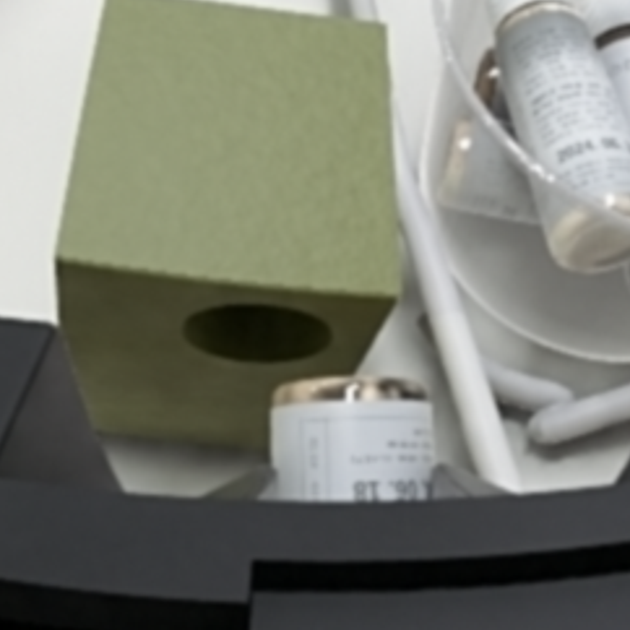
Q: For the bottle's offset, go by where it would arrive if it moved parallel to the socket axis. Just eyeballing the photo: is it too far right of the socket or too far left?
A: It's too far right.
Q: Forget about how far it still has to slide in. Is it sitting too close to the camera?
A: Yes
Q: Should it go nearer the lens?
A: No
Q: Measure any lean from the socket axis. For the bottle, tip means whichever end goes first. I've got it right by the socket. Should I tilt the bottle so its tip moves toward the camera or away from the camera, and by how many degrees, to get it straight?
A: Tip away from the camera, 13°
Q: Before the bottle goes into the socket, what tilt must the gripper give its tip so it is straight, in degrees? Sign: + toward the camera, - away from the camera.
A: -13°
